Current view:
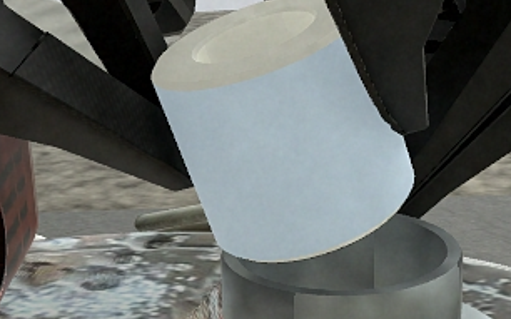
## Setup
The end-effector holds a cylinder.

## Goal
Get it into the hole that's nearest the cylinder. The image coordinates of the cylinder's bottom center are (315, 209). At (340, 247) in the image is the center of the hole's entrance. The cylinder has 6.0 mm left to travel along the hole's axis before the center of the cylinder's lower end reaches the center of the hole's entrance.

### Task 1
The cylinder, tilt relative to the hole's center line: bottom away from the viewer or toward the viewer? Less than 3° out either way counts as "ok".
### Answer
Away

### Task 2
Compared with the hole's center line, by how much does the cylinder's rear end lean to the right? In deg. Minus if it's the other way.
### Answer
-16

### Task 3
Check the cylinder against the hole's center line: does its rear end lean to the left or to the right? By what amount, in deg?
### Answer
16° left

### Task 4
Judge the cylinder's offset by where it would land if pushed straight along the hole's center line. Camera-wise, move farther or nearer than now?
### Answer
Nearer

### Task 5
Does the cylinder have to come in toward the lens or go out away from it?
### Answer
in

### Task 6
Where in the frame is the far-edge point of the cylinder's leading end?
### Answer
(311, 166)

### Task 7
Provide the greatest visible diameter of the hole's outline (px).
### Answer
212

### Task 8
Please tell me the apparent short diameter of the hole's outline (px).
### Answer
77

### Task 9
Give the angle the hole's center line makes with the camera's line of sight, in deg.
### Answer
69

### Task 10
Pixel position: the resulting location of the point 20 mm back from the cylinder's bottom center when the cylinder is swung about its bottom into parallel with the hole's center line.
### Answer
(313, 92)

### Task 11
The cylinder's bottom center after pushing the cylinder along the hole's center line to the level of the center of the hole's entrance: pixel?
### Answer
(315, 243)
